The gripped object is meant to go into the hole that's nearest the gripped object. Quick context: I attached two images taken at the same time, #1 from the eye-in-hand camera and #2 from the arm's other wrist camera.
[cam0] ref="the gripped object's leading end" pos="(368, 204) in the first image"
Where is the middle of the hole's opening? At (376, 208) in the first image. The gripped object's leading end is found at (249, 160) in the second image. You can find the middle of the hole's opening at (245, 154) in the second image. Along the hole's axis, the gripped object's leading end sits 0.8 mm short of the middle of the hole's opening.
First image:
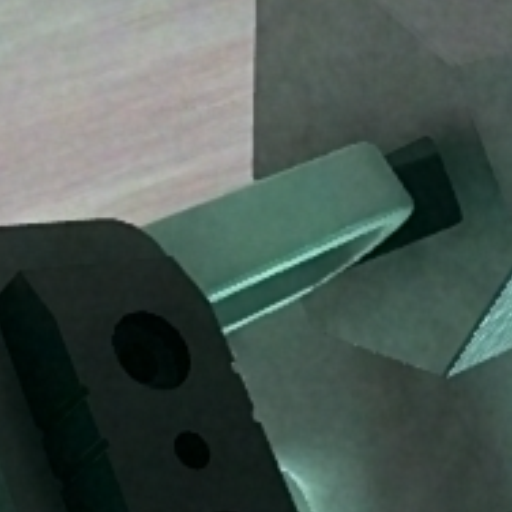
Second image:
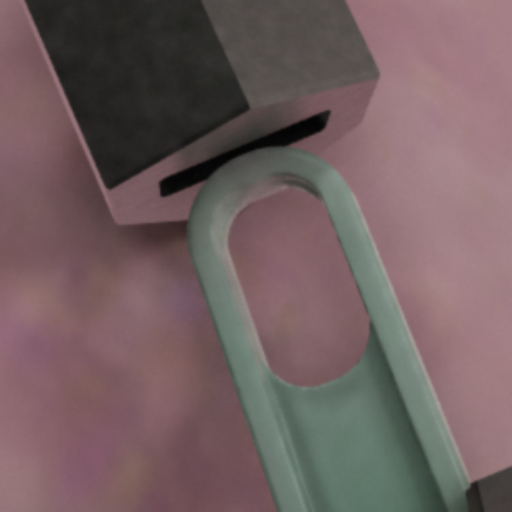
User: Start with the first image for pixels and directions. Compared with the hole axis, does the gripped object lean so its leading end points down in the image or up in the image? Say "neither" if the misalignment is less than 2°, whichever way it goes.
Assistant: Up

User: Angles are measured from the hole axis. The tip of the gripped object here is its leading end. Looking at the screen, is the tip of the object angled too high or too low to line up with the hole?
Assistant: Too high

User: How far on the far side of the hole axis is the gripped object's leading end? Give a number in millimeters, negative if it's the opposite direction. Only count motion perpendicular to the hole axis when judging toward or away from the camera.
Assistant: 0.3

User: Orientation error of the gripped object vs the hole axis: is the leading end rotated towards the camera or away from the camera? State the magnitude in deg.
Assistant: Away, 5°

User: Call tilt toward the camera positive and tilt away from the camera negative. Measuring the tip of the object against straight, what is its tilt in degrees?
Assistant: -5°

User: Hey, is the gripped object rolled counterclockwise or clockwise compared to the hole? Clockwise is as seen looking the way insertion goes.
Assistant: Counterclockwise

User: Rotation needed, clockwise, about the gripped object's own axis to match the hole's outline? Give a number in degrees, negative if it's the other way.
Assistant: 13

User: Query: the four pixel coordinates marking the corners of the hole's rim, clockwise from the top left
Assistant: (296, 197), (431, 132), (465, 221), (327, 277)

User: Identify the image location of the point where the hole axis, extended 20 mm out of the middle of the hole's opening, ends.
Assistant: (246, 252)

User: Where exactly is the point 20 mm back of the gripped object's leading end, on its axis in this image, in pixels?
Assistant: (251, 256)

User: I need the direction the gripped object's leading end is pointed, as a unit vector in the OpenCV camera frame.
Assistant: [0.67, -0.31, 0.68]

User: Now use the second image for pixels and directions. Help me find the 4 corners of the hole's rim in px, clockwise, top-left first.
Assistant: (158, 180), (331, 107), (325, 129), (161, 198)

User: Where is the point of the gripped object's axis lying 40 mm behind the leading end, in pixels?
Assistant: (365, 470)

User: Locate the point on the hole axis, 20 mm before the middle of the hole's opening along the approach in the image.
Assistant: (312, 301)

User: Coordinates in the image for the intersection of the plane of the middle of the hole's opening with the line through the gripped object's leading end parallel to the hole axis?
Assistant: (246, 154)

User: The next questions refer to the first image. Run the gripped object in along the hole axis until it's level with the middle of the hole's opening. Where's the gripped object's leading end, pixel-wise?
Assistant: (373, 203)

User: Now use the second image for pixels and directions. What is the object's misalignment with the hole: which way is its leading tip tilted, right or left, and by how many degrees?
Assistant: Right, 4 degrees

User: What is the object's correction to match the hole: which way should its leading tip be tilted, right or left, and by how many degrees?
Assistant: Left, 4 degrees
